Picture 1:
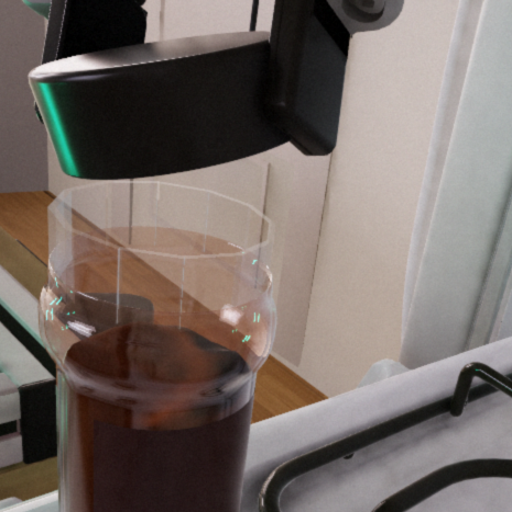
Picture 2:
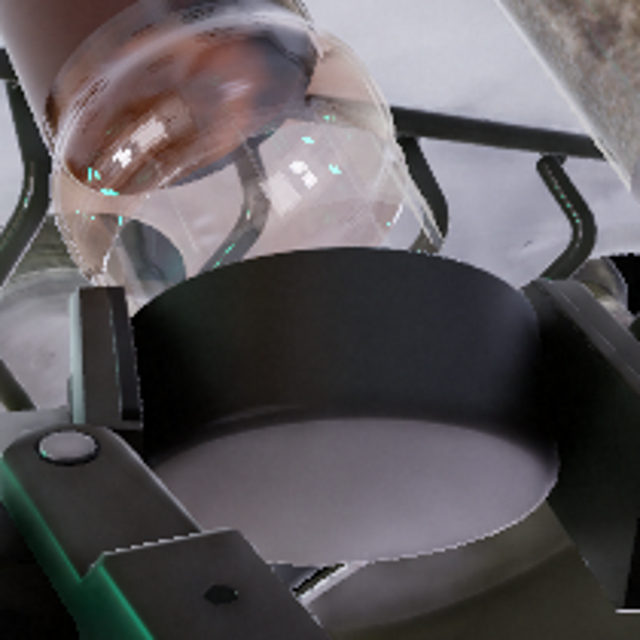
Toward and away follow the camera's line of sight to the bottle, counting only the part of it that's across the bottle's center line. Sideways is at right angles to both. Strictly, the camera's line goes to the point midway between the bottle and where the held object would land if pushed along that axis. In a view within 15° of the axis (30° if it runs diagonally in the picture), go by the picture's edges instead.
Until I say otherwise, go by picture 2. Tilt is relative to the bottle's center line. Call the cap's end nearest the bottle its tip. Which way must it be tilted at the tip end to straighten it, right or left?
left
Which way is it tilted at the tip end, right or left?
right
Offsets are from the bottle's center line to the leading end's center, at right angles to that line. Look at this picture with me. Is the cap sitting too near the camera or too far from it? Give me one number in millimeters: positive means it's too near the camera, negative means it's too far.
+9.2 mm
